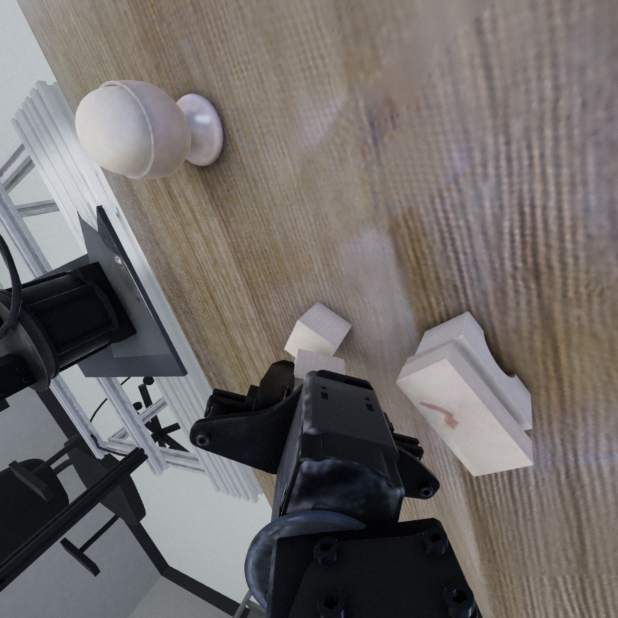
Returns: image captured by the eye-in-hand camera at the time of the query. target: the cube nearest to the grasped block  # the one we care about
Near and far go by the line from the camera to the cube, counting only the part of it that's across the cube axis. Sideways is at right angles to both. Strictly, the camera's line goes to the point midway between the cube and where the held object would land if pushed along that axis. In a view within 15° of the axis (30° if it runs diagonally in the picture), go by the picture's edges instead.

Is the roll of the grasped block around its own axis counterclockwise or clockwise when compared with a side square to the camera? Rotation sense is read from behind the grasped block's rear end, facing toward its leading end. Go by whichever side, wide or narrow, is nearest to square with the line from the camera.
Clockwise
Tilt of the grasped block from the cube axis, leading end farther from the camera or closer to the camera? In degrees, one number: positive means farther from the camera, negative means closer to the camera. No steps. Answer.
16
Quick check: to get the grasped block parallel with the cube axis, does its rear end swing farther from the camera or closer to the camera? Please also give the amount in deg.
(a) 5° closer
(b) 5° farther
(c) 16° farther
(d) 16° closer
c
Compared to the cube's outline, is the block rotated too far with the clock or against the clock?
against
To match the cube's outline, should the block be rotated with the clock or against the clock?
with
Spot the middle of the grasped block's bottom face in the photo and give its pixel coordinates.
(315, 372)
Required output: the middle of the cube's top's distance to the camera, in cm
22.5 cm
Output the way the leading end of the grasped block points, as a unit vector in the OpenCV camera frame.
[0.06, -0.44, 0.90]
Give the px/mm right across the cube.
1.5
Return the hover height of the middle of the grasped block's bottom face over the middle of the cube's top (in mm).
14.8
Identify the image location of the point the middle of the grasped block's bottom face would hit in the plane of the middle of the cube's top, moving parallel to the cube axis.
(326, 359)
